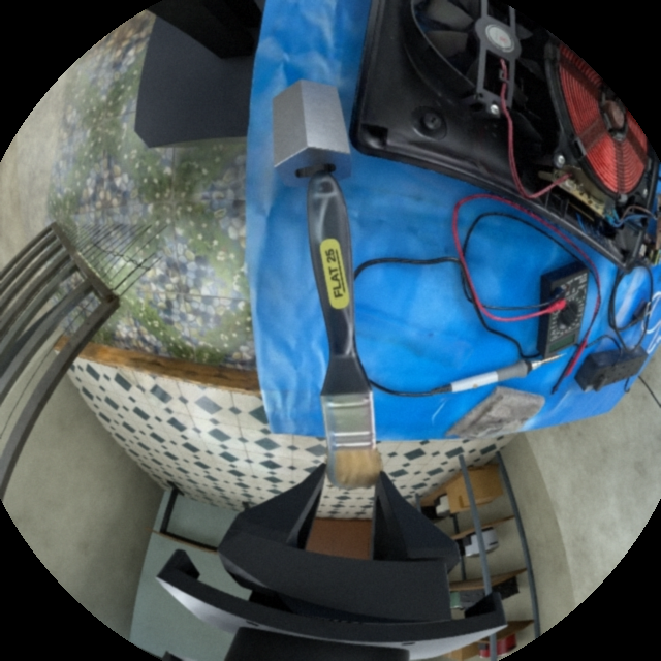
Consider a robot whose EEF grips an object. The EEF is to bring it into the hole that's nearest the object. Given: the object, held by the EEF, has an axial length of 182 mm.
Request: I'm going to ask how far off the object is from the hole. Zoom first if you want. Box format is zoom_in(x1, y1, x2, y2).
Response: zoom_in(220, 110, 420, 310)
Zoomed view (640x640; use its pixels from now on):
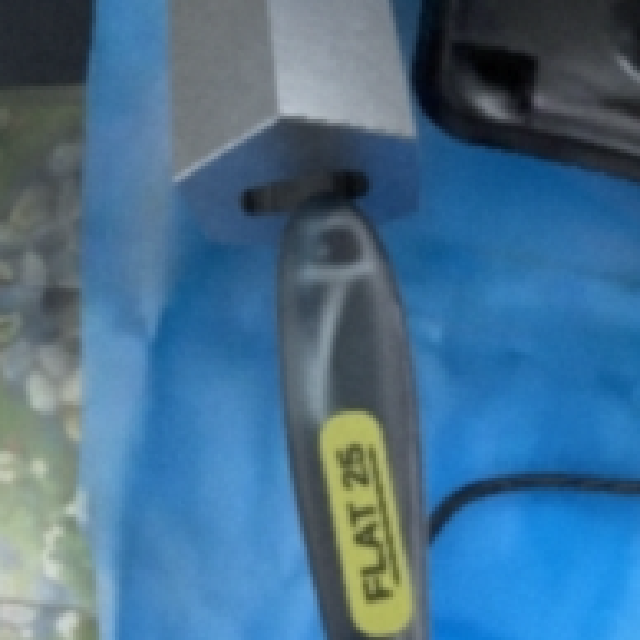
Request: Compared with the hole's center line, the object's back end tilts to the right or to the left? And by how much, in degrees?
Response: 0 degrees
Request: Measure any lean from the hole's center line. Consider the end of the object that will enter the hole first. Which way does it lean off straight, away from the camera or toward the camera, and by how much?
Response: Toward the camera, 3°
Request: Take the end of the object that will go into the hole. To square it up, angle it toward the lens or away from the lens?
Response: Away from the lens
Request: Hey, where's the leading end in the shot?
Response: (321, 194)
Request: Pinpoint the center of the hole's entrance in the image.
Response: (304, 193)
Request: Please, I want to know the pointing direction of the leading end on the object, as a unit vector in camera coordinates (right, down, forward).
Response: [-0.12, -0.99, -0.11]
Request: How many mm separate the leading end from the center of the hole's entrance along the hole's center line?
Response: 1 mm
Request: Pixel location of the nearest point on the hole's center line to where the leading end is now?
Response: (304, 196)
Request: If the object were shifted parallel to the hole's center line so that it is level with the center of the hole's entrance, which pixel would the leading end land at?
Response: (321, 191)
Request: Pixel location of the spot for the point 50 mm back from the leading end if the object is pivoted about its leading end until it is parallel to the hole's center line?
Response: (356, 482)
